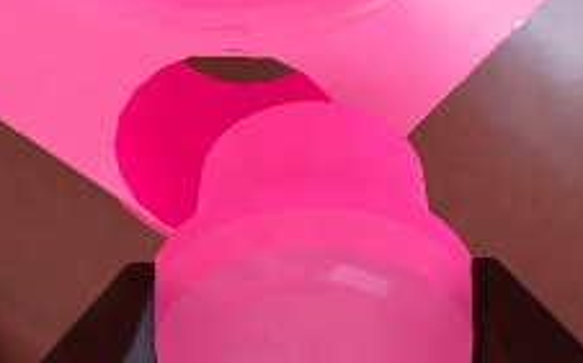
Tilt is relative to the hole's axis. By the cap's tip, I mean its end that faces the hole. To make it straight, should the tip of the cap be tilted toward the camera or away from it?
The tip should be tilted 8.6° away from the camera.
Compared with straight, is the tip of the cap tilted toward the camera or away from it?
The tip is tilted 8.6° toward the camera.
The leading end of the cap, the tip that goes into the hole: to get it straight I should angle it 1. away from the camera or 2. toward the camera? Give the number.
1
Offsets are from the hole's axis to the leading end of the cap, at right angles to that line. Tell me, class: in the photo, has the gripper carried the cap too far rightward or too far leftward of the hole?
It has carried it too far rightward.
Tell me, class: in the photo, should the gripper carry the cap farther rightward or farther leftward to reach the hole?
It should carry it farther leftward.
